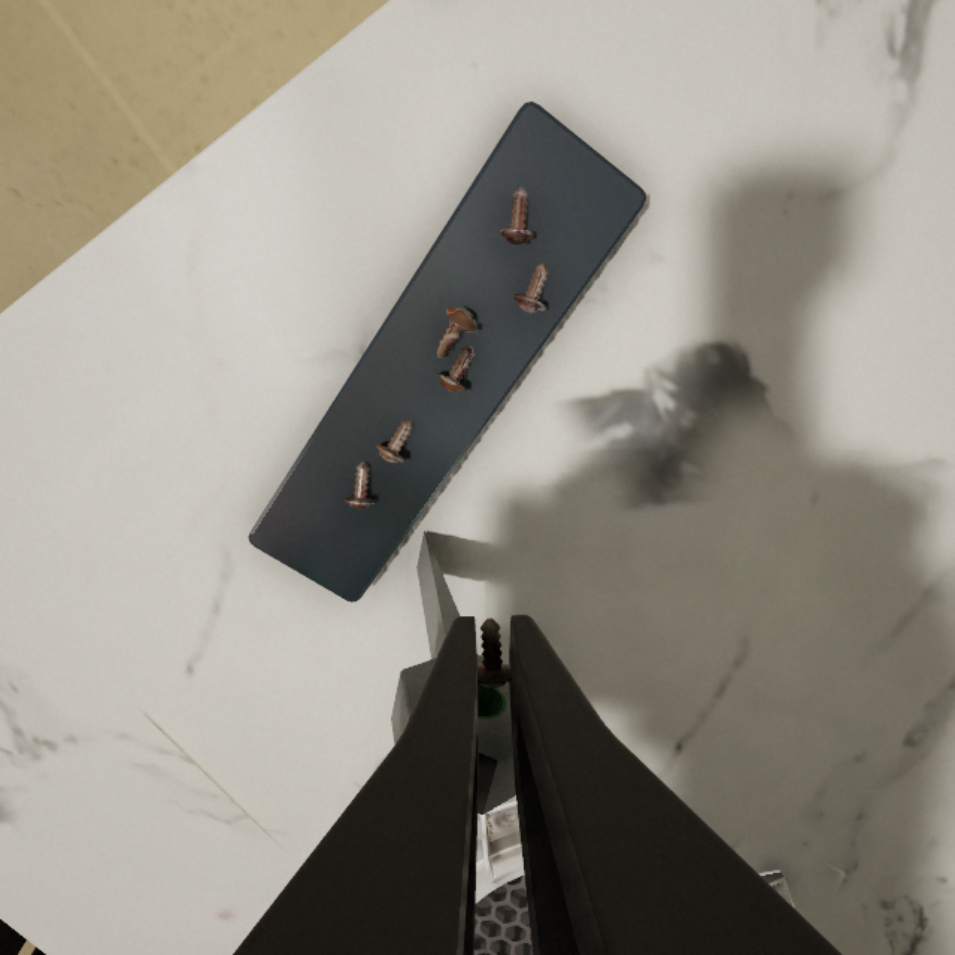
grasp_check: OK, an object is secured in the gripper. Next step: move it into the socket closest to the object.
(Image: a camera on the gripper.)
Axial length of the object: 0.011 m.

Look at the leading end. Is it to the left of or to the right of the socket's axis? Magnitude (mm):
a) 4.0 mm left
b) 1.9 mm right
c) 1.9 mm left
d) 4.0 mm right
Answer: b
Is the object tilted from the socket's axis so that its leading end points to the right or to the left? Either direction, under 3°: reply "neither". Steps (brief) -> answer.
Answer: Leading end at (493, 683)
10 mm back along its center line: (489, 624)
If it were straight, that would be at (507, 630)
The difference has a component of 18.2 px to the left
At about 6.44 px/mm, that's 18.2 / 6.44 = 2.8 mm
Its rear end leans asin(2.8 / 10) = 16° that way, so its leading end points to the right
So: Right
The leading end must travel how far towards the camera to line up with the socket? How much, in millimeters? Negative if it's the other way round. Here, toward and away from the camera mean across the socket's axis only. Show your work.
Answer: Leading end at (493, 683), socket at (477, 698)
Gap along the axis ≈ 10.5 mm
Pushed straight in, it lands at (479, 735)
Its miss has a component of 35.1 px nearer to the camera
Scale that way ≈ 3.8 px/mm
Offset = 35.1 / 3.8 = 9.2 mm
So: -9.2
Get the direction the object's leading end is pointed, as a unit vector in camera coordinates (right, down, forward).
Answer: [0.06, 0.98, 0.19]
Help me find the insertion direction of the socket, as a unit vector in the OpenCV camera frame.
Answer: [-0.21, 0.92, 0.34]
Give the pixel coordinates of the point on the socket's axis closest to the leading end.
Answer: (490, 648)
